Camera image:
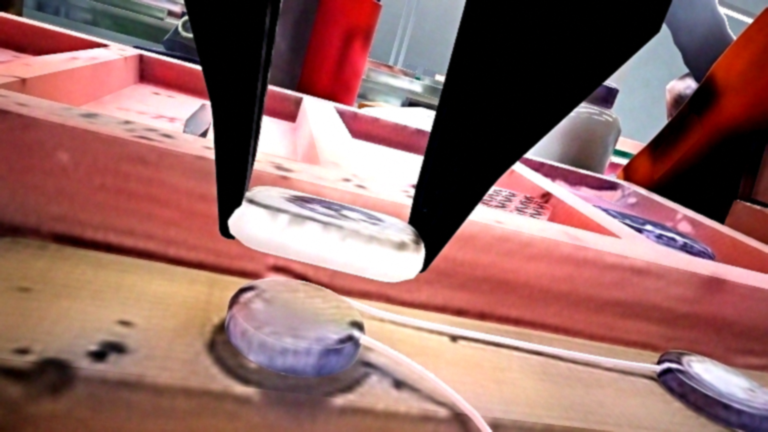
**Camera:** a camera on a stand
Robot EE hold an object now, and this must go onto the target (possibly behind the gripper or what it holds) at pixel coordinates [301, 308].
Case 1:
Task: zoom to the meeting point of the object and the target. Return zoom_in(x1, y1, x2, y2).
zoom_in(160, 122, 470, 432)
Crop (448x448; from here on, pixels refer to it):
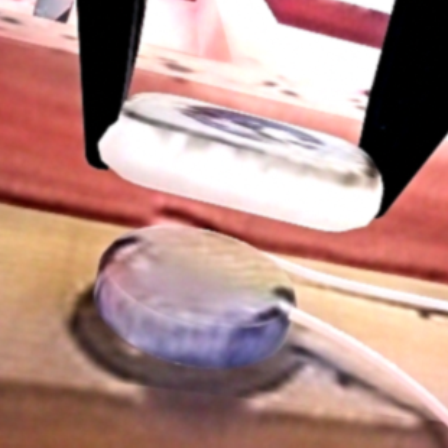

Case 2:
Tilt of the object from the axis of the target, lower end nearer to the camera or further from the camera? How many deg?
Nearer, 8°

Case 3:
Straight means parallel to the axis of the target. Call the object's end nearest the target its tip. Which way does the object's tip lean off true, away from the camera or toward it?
Toward

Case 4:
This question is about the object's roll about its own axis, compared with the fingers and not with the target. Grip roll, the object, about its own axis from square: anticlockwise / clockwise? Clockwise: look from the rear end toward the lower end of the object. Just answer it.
Clockwise

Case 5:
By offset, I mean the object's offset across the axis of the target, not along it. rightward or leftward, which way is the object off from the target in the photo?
rightward

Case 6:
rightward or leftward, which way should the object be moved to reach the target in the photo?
leftward

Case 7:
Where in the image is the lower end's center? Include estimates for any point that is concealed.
(237, 186)

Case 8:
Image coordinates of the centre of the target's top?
(204, 269)

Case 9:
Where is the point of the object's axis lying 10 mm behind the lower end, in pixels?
(252, 130)

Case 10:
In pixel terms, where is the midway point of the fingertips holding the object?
(239, 181)

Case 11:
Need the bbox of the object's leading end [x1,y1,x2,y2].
[88, 138, 368, 246]

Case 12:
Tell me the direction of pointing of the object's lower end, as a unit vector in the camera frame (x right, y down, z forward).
[-0.26, 0.96, 0.14]

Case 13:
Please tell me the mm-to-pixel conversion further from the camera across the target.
2.6

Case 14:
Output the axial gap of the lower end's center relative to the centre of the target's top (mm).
16.8 mm

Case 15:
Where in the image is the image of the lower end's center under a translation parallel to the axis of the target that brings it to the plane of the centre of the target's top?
(214, 271)
